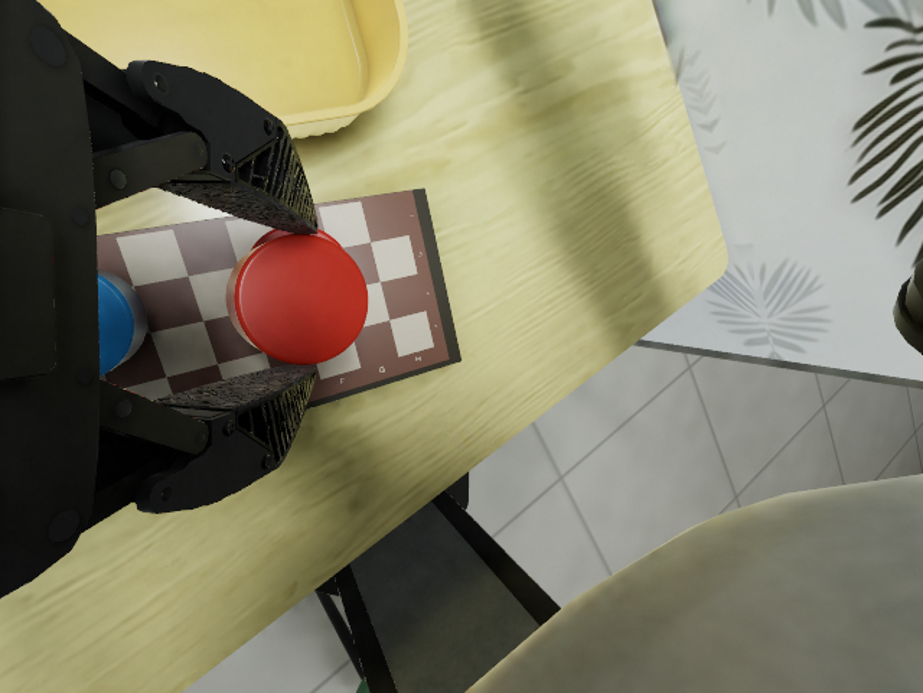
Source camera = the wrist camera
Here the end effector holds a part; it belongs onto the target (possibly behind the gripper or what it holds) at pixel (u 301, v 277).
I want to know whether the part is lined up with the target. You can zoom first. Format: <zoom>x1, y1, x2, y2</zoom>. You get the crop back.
<zoom>180, 170, 410, 400</zoom>
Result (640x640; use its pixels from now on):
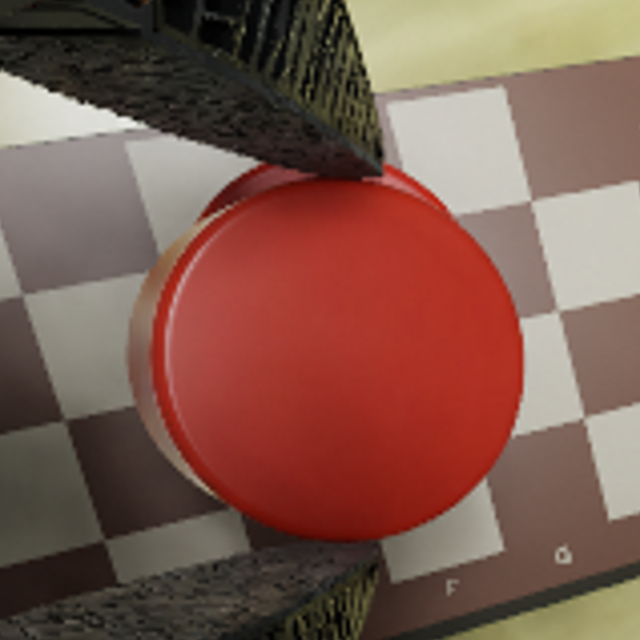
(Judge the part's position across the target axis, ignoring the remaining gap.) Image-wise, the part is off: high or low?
Low
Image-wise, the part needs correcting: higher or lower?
Higher
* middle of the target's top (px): (339, 298)
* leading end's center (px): (300, 359)
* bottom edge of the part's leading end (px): (308, 514)
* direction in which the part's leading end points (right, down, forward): [-0.54, -0.10, 0.84]
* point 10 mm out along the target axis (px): (345, 297)
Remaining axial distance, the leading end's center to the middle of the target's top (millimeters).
Unclear from nearly end-on: roughly 14 to 40 mm. A look from the side would help.
